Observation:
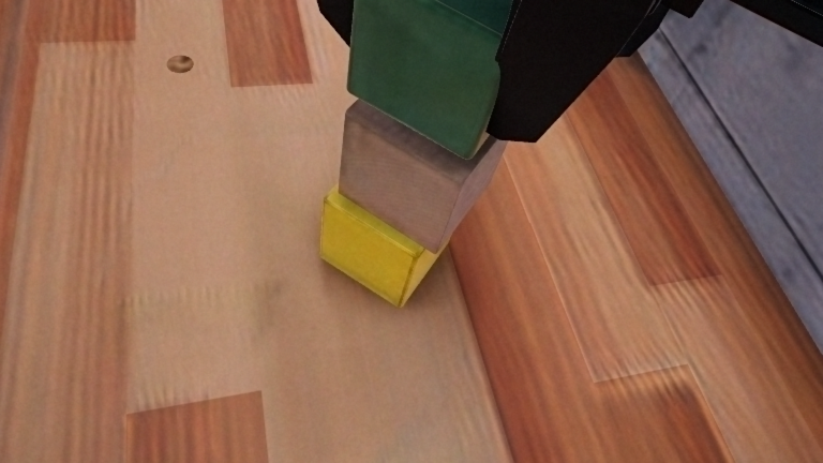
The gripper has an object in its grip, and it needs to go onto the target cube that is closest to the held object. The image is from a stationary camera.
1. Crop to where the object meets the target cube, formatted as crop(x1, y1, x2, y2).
crop(270, 0, 660, 390)
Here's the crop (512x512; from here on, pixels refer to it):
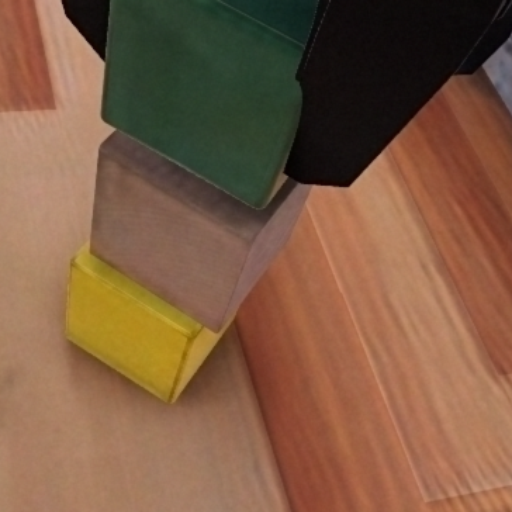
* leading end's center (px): (224, 113)
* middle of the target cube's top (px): (220, 140)
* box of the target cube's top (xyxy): [96, 56, 336, 240]
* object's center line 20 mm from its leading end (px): (254, 4)
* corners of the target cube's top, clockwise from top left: (96, 144), (192, 56), (336, 136), (253, 240)
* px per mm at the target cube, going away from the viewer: 4.3
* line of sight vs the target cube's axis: 46 degrees
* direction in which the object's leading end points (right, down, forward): [-0.16, 0.52, 0.84]
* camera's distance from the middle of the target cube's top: 13.1 cm
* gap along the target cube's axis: 8.2 mm
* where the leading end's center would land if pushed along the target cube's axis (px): (214, 149)
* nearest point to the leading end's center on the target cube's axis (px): (230, 103)
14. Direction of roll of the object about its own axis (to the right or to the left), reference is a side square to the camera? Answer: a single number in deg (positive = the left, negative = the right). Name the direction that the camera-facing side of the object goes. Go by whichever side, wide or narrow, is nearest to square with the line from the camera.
+19
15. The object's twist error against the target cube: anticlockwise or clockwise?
The twist error is anticlockwise.
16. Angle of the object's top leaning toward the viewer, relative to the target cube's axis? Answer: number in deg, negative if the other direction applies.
+1
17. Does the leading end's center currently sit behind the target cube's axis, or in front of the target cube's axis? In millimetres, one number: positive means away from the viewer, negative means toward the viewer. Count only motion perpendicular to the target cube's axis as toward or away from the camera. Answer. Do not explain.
-2.4
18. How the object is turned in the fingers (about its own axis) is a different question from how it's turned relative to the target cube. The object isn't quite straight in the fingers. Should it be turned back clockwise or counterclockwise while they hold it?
It should be turned back clockwise, 2 degrees.
